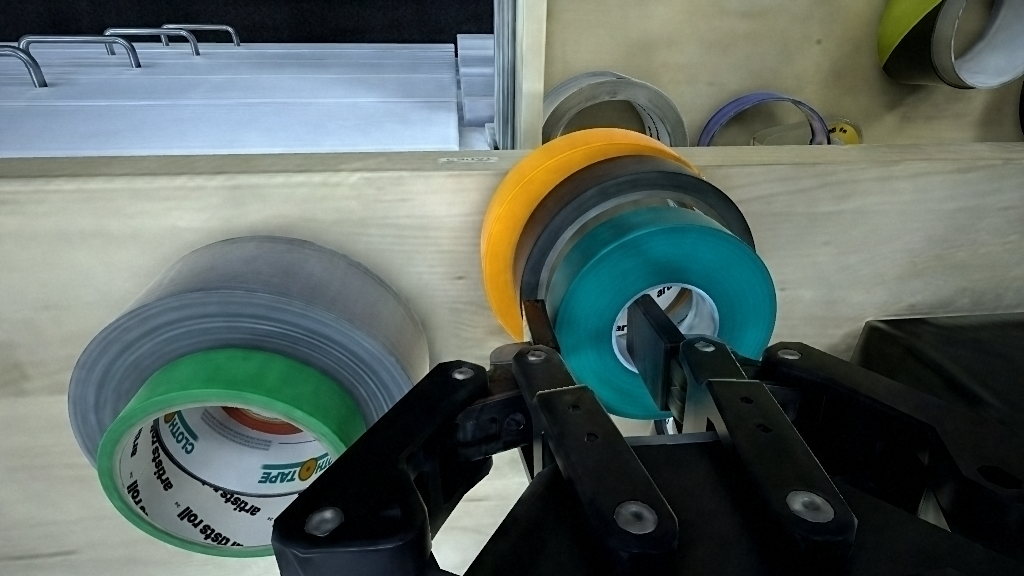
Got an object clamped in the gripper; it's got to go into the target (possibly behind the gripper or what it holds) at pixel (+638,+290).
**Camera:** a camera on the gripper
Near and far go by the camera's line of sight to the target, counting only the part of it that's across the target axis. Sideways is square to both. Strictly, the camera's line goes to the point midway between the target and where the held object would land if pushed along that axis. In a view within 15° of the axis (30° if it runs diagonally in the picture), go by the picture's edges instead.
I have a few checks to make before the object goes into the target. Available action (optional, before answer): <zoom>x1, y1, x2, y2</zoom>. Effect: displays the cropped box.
<zoom>470, 110, 810, 450</zoom>
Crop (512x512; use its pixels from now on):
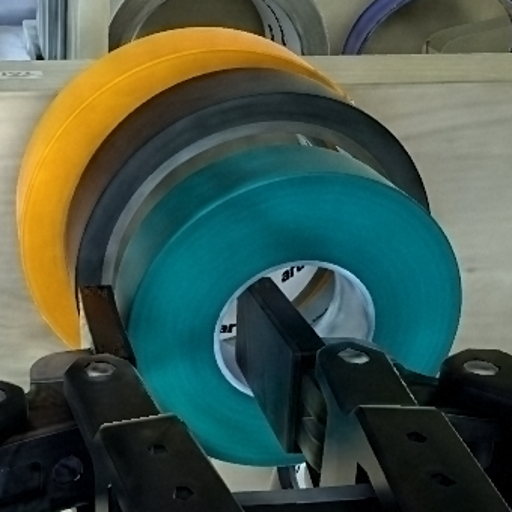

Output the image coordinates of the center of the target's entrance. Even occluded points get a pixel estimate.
[253, 271]

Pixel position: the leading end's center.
[266, 292]

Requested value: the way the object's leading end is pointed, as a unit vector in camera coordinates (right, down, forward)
[-0.06, -0.43, 0.90]

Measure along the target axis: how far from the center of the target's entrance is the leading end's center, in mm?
17 mm

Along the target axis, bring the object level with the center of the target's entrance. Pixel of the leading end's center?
[244, 257]

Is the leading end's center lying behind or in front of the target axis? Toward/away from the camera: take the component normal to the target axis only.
In front

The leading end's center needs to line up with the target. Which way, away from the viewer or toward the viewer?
Away

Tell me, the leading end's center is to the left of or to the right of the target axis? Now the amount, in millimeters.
0 mm

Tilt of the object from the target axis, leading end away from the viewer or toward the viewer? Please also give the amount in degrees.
4 deg away

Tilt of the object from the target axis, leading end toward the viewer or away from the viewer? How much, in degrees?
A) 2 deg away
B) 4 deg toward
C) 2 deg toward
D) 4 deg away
D
